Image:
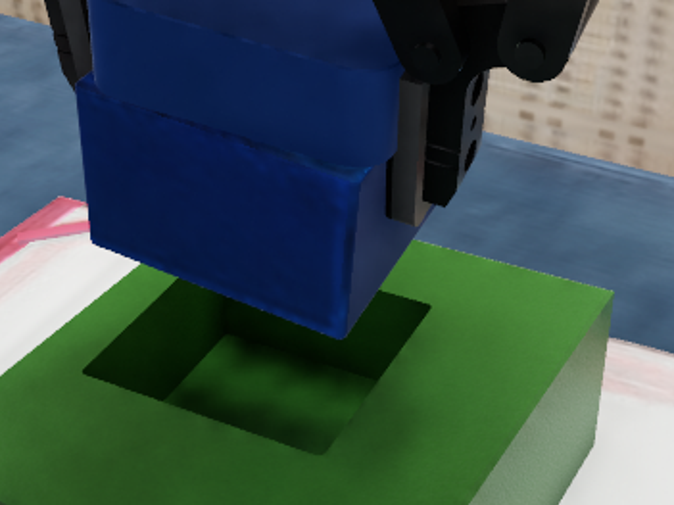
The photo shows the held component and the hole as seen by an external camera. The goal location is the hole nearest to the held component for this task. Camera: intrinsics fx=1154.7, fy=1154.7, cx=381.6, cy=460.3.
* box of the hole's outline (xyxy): [67, 244, 446, 456]
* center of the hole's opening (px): [261, 338]

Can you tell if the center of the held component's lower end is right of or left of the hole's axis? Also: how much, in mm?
right, 5.0 mm

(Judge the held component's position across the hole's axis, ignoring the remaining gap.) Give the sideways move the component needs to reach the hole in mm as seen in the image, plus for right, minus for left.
-5.0 mm
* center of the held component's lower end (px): [271, 224]
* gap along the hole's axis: 29.5 mm

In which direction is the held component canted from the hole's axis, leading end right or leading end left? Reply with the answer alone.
left

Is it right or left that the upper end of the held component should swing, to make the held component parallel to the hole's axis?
left

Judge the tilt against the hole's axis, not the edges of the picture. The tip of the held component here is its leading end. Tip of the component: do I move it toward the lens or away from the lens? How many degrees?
Toward the lens, 4.5°

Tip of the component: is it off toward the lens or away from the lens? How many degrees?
Away from the lens, 4.5°

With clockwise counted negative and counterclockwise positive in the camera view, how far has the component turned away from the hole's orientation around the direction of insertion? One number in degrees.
+2.8°

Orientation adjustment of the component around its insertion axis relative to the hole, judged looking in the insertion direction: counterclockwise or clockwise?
clockwise

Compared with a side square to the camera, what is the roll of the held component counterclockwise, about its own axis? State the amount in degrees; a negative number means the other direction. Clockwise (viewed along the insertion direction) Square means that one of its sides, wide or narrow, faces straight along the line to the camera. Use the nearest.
-28.5
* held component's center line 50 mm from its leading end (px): [277, 11]
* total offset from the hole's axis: 5.4 mm
